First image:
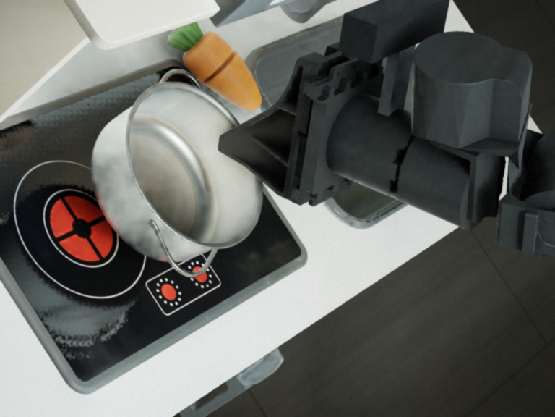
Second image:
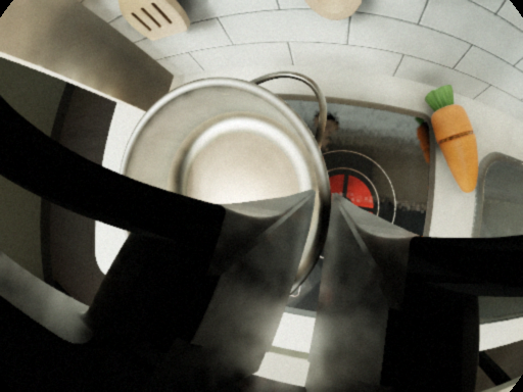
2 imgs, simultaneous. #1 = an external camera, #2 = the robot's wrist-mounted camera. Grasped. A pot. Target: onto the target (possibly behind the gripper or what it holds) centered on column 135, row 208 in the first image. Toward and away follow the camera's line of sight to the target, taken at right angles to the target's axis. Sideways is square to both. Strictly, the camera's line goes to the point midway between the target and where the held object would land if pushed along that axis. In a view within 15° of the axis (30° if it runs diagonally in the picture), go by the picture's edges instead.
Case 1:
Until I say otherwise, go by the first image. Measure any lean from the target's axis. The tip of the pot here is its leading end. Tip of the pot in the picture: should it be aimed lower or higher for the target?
lower
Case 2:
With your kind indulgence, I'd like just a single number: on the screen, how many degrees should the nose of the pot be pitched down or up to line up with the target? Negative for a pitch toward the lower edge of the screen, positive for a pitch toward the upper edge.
-7.8°
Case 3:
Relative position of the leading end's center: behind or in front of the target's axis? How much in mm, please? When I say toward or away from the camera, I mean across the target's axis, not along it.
17.9 mm in front
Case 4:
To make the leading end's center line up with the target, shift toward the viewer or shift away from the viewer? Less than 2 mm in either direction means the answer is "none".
Away
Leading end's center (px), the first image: (149, 190)
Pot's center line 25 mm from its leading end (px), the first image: (171, 178)
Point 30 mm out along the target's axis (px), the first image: (158, 188)
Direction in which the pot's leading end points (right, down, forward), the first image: [-0.68, 0.34, 0.65]
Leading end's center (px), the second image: (237, 194)
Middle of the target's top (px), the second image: (274, 199)
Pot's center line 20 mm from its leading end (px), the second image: (224, 197)
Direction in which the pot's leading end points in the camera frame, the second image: [0.29, -0.09, 0.95]
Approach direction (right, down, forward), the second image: [0.26, 0.05, 0.96]
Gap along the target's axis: 38.3 mm
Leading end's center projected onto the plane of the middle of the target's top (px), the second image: (253, 196)
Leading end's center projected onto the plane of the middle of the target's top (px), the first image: (119, 216)
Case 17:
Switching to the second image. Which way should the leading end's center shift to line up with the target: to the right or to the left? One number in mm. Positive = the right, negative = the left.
18.0
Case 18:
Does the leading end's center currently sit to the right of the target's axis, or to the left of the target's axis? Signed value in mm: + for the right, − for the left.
-18.0
